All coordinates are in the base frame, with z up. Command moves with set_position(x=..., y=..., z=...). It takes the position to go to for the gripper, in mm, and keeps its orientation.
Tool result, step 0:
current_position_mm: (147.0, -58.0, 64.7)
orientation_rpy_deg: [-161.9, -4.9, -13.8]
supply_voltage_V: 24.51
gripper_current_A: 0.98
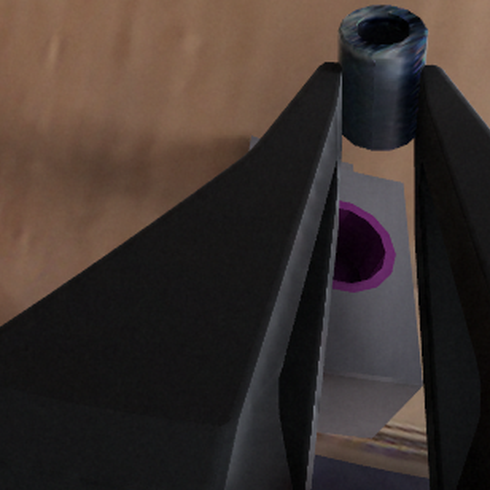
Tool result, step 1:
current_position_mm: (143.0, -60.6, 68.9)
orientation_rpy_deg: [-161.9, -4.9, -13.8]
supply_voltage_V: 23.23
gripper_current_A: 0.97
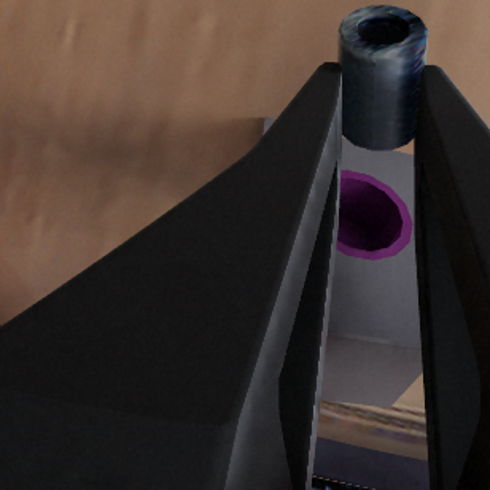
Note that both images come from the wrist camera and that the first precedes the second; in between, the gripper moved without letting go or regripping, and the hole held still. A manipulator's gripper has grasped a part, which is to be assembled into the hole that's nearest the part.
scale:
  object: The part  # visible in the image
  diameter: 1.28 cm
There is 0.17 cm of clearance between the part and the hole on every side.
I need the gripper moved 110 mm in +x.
set_position(x=253.0, y=-60.6, z=68.9)
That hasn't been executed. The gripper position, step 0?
(147.0, -58.0, 64.7)
